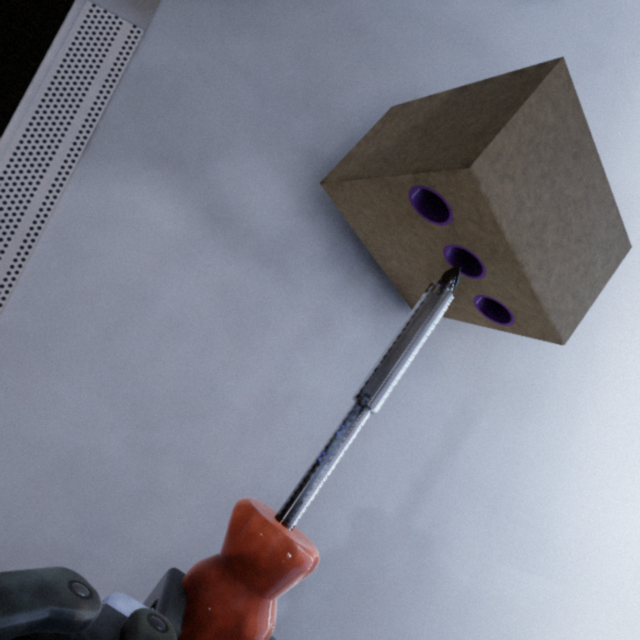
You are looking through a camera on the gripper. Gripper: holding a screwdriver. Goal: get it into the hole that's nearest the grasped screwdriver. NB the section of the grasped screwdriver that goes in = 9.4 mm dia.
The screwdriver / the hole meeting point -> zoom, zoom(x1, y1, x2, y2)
zoom(400, 210, 530, 340)
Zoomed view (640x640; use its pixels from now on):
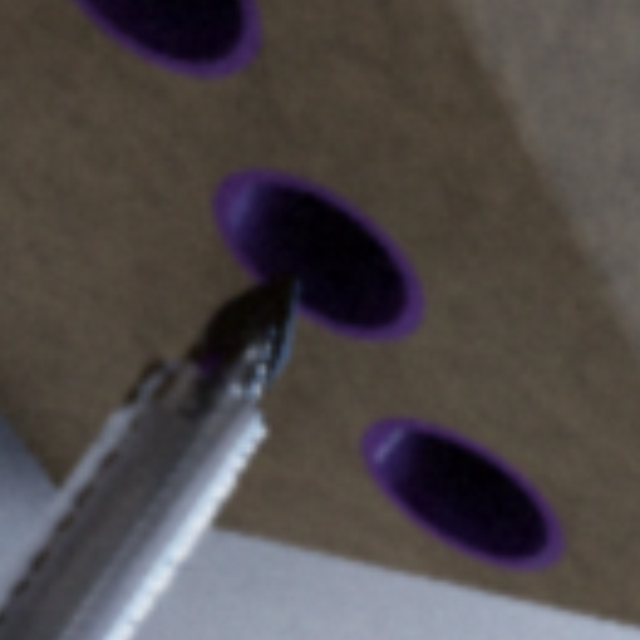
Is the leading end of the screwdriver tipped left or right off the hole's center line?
Left
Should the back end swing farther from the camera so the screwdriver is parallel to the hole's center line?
No
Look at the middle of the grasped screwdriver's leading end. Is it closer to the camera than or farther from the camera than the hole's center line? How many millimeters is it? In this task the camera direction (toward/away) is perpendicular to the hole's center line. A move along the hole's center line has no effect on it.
5.5 mm closer
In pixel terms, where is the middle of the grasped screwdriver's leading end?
[292, 275]
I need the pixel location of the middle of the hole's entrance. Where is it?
[316, 256]
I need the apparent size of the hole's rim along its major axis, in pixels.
207
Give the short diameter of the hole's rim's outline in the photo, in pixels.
103
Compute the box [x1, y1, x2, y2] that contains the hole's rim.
[228, 182, 406, 328]
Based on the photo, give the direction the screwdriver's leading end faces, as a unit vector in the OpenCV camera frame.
[0.58, -0.79, 0.21]
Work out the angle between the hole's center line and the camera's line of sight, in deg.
61.0
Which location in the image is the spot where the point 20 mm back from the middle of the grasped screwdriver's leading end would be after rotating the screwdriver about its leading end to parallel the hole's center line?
[126, 484]
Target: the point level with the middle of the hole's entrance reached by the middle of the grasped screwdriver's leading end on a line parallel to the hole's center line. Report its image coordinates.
[334, 222]
